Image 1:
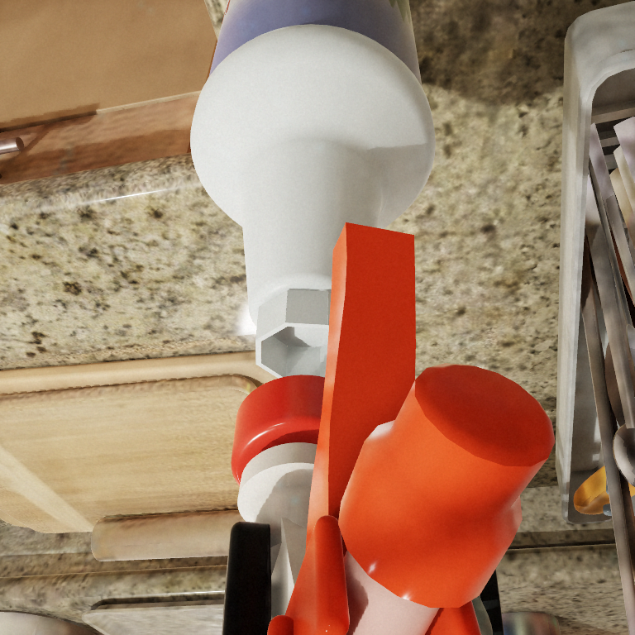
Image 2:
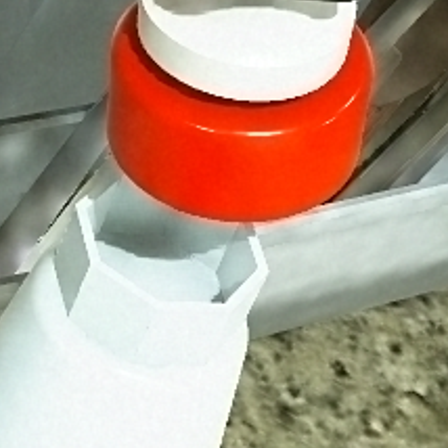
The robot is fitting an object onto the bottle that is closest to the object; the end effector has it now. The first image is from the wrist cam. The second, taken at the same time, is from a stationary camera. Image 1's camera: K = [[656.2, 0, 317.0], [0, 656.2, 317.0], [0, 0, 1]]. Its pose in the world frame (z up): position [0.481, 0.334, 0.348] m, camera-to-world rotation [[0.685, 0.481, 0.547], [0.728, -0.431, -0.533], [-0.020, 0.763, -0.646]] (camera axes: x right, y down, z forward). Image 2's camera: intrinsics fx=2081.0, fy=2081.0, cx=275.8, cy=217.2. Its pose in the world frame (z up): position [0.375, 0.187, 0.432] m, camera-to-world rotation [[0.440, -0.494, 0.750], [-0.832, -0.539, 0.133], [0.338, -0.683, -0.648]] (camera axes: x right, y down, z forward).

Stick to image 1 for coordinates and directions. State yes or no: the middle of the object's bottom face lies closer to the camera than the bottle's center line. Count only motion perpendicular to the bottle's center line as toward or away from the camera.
no
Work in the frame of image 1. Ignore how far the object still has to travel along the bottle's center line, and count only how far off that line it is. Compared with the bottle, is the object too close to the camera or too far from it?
Too far
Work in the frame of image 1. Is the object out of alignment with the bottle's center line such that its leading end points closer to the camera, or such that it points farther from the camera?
farther
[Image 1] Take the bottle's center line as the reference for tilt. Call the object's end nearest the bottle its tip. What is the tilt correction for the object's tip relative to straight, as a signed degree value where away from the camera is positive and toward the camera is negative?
-14°
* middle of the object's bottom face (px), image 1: x=303, y=425
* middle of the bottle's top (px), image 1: x=304, y=354
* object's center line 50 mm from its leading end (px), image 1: x=303, y=621
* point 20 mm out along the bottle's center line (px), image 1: x=301, y=420
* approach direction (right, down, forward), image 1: [0.02, -0.76, 0.65]
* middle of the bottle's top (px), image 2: x=172, y=238
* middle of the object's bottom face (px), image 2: x=233, y=131
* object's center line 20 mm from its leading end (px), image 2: x=248, y=12
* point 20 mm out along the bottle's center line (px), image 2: x=220, y=133
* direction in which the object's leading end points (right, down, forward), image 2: [-0.10, 0.69, 0.71]
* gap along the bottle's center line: 20.3 mm
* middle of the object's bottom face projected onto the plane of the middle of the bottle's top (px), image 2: x=185, y=237
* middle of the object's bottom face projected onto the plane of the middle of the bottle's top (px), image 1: x=305, y=359
